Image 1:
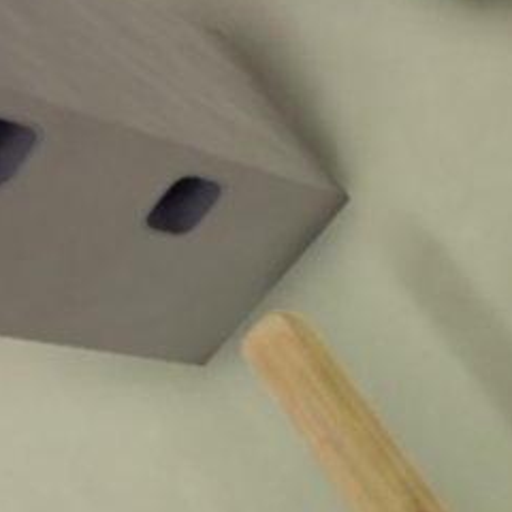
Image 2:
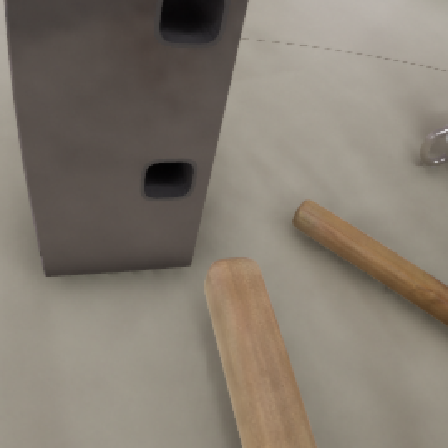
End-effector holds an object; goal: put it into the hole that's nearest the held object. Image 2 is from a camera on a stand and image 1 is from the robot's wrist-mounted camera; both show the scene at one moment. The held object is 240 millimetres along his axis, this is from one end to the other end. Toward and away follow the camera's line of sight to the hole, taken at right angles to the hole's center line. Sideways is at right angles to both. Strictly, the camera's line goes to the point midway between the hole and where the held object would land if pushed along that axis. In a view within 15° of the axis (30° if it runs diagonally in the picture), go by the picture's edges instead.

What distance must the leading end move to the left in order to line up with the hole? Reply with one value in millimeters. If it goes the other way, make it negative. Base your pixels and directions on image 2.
+5.5
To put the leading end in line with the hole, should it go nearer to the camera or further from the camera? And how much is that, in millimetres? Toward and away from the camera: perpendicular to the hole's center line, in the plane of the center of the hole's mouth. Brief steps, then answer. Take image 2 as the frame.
Image 2: leading end at (228, 268), hole at (168, 180)
Image 1: leading end at (266, 326), hole at (184, 205)
Let g be the gap along the axis, d the offset away from image 2's camera, and s the offset to the right in image 2
s ≈ 5.5 mm
In image 2 it looks 13.8 mm out along the axis: 0.69 g + 0.72 d - 0.03 s = 13.8
In image 1 it looks -0.1 mm across the axis (right is positive): 0.7 d + 0.72 s = -0.1
Solving: g = 26.3 mm, d = -5.8 mm
=> further, 5.8 mm
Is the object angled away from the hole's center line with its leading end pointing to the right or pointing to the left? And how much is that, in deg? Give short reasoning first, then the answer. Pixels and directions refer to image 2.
Leading end at (228, 268)
10 mm back along its center line: (246, 331)
If it were straight, that would be at (247, 329)
The difference has a component of 1.6 px to the left
At about 7.78 px/mm, that's 1.6 / 7.78 = 0.2 mm
Its back end leans asin(0.2 / 10) = 1° that way, so its leading end points to the right
=> right, 1°
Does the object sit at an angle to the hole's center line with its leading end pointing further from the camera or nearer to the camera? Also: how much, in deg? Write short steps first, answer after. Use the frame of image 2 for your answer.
If it were straight, the object would be seen about 57° from end-on
It's seen about 59° from end-on
Its back end leans 59 - 57 = 2° further from the camera, so its leading end points nearer to the camera
=> nearer, 2°
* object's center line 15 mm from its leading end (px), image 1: (336, 424)
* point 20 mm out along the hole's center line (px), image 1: (260, 316)
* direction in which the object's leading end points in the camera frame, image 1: [-0.51, -0.73, 0.45]
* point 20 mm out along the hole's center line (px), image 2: (189, 265)
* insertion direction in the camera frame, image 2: [-0.21, -0.73, 0.65]
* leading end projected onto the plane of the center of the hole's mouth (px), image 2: (191, 150)
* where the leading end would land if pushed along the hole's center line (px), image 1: (161, 175)
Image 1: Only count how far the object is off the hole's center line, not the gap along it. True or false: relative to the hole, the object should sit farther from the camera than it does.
True
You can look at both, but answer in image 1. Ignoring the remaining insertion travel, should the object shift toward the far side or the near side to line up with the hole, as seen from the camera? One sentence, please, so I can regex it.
It should shift toward the far side.
